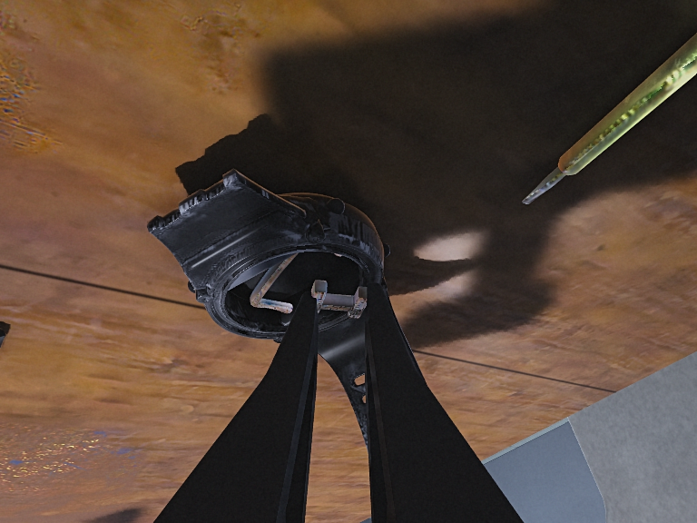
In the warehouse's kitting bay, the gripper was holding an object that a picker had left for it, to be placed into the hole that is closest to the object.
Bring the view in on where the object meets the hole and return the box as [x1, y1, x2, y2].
[150, 100, 530, 480]
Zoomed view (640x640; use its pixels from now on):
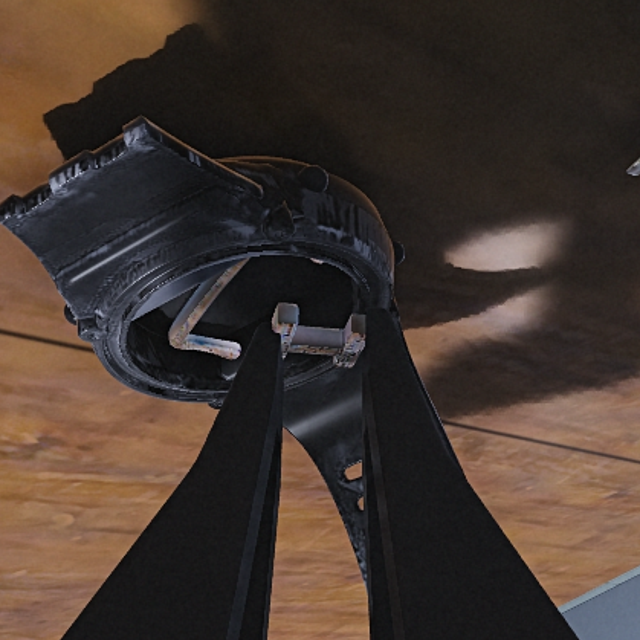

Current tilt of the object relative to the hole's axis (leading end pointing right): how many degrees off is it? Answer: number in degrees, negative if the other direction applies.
13

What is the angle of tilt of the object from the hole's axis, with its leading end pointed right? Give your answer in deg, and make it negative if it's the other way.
13

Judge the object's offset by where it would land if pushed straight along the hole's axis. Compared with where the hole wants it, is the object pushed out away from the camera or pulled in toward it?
Pulled in

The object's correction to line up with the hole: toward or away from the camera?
Away

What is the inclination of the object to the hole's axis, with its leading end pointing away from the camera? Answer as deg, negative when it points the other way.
-4
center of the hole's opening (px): (247,327)
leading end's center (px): (317,326)
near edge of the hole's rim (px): (228,260)
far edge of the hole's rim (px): (263,383)
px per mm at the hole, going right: 6.7
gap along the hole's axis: 3.1 mm
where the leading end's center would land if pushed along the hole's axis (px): (312,309)
